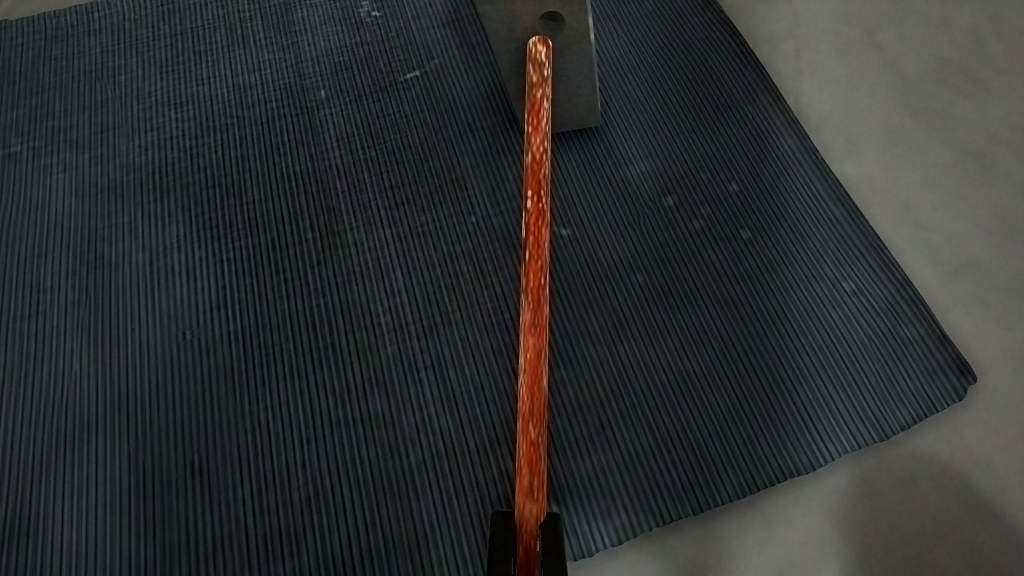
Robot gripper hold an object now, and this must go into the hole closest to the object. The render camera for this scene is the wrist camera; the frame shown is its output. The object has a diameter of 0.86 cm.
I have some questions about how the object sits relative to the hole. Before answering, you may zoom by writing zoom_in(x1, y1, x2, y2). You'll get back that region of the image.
zoom_in(480, 0, 600, 120)
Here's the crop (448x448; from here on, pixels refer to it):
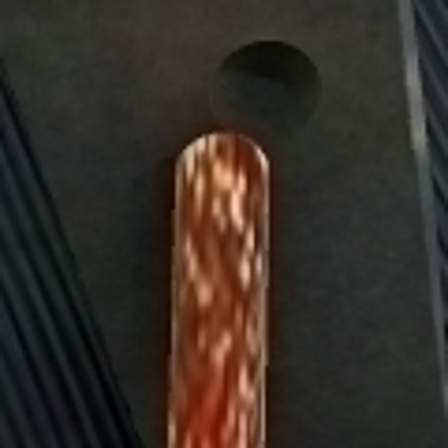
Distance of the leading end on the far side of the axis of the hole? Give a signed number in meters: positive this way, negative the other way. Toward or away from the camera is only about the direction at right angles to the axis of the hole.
0.002
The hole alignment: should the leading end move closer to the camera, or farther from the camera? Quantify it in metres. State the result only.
0.002 m closer
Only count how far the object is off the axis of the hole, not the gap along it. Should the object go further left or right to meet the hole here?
right
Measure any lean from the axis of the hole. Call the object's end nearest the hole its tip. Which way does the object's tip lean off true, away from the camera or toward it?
Toward
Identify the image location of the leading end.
(221, 166)
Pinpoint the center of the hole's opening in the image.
(264, 92)
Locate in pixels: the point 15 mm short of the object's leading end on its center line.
(219, 306)
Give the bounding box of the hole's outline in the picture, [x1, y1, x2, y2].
[209, 40, 320, 141]
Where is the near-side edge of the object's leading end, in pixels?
(220, 130)
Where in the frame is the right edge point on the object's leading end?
(268, 164)
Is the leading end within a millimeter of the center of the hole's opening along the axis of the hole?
no
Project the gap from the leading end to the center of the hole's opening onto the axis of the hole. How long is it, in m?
0.007 m
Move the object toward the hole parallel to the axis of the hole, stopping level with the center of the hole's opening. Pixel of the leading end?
(221, 111)
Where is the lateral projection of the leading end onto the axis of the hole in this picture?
(266, 148)
